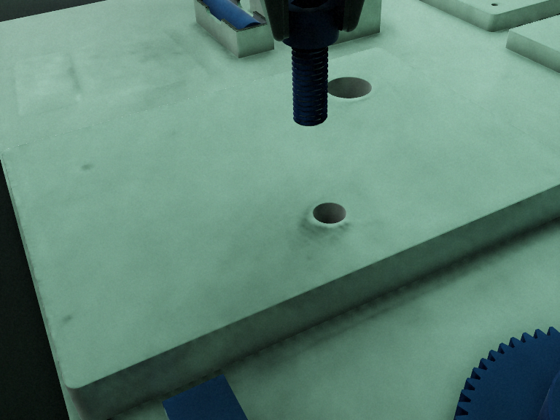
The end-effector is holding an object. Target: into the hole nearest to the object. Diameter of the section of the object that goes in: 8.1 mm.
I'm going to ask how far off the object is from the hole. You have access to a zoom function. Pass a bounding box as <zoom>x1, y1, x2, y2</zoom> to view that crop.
<zoom>120, 0, 420, 300</zoom>
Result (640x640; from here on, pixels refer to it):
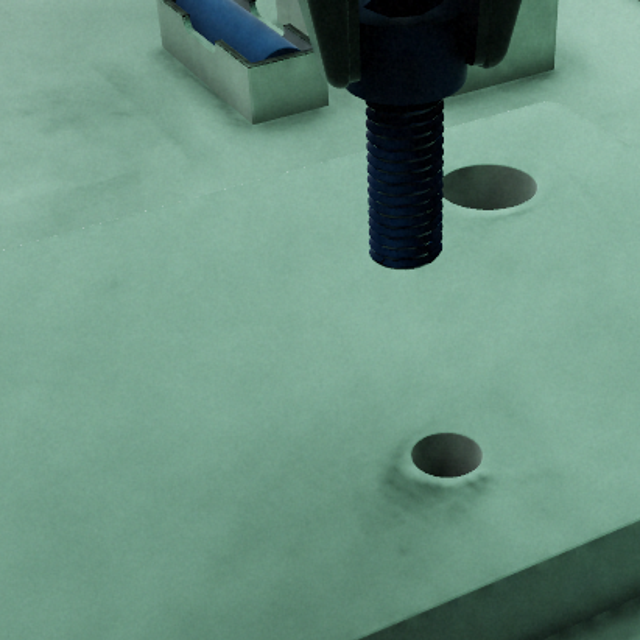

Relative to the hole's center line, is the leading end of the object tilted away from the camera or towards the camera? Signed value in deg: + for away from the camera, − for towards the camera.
1
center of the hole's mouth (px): (447, 454)
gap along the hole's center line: 30.2 mm
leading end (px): (405, 252)
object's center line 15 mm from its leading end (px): (404, 127)
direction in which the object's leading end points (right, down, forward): [0.04, 0.77, 0.63]
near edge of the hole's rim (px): (447, 476)

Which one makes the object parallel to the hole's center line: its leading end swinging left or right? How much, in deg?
0 degrees

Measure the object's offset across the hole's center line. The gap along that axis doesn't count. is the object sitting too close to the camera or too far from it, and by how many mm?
too close to the camera, 1.6 mm

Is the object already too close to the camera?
Yes
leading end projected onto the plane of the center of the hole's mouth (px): (408, 462)
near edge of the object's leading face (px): (405, 272)
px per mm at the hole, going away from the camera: 4.9
